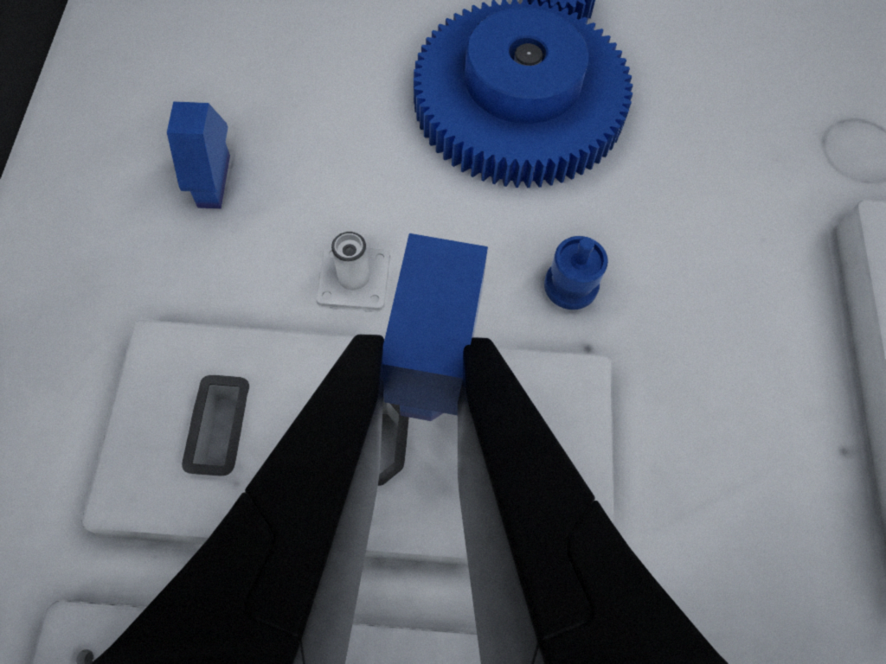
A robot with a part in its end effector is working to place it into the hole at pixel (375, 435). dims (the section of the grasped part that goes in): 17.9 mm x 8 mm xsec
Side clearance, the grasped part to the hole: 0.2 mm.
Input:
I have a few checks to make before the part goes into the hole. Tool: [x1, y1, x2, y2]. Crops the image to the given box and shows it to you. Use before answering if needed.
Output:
[300, 230, 600, 530]
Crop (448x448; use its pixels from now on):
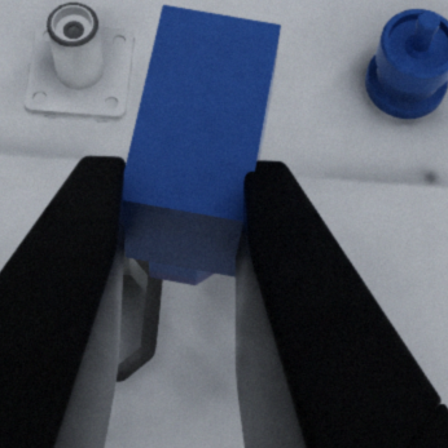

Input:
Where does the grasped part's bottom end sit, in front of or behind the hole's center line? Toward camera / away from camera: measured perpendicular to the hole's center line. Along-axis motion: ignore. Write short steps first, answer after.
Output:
Bottom at (198, 211), hole at (112, 307)
Gap along the axis ≈ 46.9 mm
Pushed straight in, it lands at (194, 325)
Its miss has a component of 25.1 px toward the viewer
Scale that way ≈ 6.3 px/mm
Offset = 25.1 / 6.3 = 4.0 mm
Answer: In front

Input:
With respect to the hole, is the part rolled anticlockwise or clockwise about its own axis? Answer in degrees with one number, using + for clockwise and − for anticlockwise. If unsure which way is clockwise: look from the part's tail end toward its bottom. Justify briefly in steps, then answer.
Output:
Across its bottom, its midline runs from (165, 205) to (232, 217)
Matched to the hole, that would run from (164, 209) to (232, 213)
So it's rolled about 8° clockwise
Answer: 8

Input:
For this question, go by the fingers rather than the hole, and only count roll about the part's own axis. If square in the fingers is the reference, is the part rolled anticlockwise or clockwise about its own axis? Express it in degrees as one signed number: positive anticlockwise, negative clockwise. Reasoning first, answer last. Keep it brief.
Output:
Across its bottom, its midline runs from (165, 205) to (232, 217)
Square in the fingers, that would run from (164, 210) to (232, 212)
So it's rolled about 10° clockwise
Answer: -10

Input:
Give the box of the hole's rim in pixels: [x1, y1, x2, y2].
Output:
[76, 249, 146, 366]

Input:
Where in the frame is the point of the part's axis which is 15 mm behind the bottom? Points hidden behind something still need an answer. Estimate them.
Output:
(201, 160)

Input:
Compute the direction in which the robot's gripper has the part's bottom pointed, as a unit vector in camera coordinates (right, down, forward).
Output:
[-0.03, 0.40, 0.92]

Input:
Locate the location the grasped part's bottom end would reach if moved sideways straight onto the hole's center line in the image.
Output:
(91, 187)
